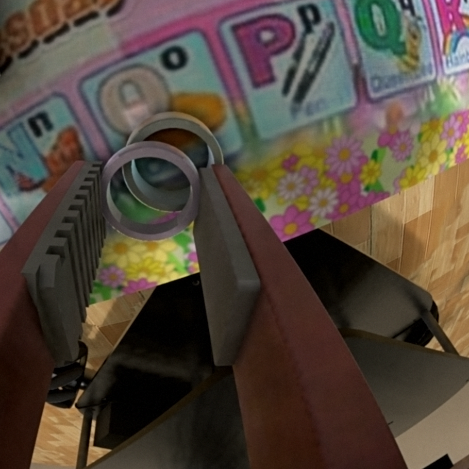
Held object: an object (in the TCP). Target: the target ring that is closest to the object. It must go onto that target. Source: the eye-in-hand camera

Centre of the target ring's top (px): (173, 168)
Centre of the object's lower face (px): (150, 189)
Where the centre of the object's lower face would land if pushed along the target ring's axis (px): (150, 186)
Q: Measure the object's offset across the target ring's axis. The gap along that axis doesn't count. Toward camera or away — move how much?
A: 4.4 mm toward the camera.
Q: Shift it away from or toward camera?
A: Toward
